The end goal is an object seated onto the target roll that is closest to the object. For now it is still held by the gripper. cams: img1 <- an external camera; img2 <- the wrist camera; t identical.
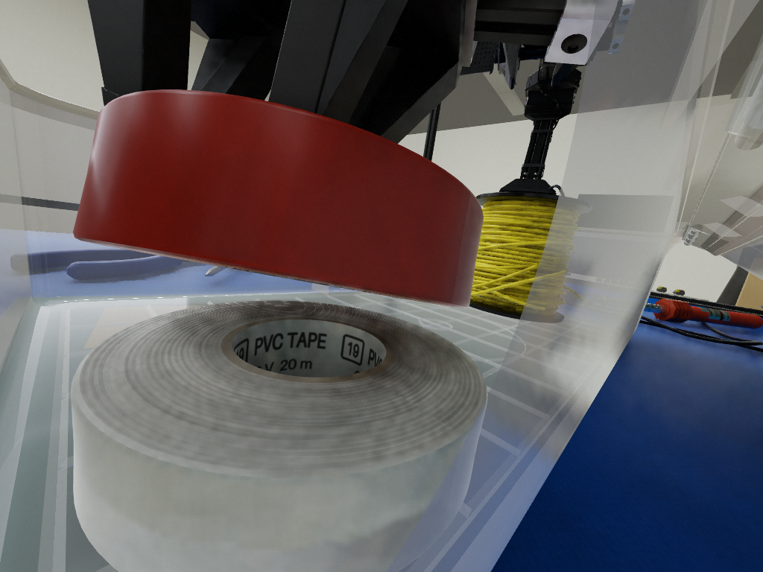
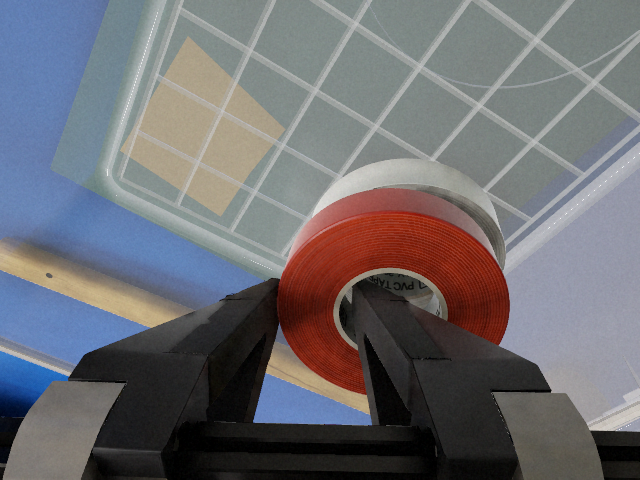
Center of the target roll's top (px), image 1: (313, 341)
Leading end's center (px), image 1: (302, 280)
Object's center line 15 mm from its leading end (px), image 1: (314, 215)
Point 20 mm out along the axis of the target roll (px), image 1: (323, 250)
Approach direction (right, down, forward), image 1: [-0.14, 0.98, 0.16]
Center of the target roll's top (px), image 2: (402, 266)
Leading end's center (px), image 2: (388, 284)
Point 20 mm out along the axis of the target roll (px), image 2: (404, 307)
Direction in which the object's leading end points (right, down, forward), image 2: [0.11, -0.47, 0.87]
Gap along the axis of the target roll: 12.3 mm
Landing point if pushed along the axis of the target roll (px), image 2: (388, 260)
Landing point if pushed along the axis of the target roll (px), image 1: (297, 332)
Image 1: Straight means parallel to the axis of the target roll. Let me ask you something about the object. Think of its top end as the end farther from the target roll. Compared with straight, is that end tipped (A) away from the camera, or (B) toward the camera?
A
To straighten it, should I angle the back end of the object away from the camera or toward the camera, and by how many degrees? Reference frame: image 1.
Toward the camera, 11 degrees
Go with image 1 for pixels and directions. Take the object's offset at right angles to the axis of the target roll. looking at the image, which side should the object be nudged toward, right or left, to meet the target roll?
right
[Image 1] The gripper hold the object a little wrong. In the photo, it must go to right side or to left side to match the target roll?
Right side
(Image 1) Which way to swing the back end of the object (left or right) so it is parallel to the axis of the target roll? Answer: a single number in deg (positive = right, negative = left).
-4
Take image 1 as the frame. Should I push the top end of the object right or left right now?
Left
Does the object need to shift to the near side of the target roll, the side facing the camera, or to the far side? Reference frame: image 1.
near
